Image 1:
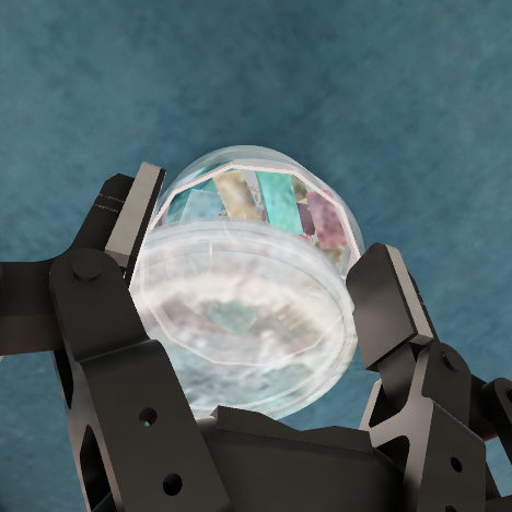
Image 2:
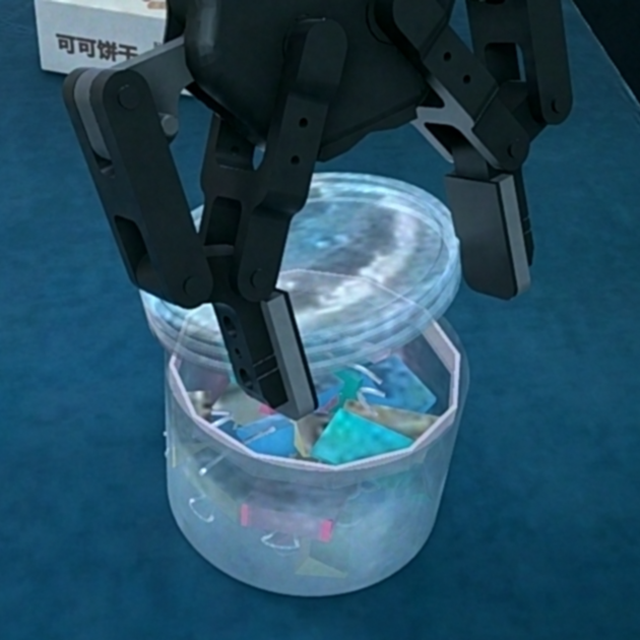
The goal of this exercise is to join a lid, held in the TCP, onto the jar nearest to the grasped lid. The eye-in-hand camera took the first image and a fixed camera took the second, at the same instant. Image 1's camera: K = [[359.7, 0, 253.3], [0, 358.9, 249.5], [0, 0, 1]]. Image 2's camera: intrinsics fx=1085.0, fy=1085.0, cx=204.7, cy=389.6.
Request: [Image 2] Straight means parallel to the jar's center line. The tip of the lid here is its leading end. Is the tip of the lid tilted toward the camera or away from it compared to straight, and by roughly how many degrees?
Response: Toward the camera, 5°
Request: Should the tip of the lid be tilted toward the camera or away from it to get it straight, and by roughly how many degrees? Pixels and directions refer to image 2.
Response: Away from the camera, 5°
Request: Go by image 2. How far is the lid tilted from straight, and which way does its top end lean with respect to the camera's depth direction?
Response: 5 degrees, top end away from the camera
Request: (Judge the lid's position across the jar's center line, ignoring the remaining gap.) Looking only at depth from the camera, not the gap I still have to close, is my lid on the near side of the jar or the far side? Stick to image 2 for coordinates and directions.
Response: It's on the far side.
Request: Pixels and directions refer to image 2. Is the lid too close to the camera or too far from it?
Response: Too far
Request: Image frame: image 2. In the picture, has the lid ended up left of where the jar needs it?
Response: Yes
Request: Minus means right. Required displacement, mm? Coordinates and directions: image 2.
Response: -7 mm
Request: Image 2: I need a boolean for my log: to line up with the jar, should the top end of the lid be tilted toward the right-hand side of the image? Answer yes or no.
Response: yes
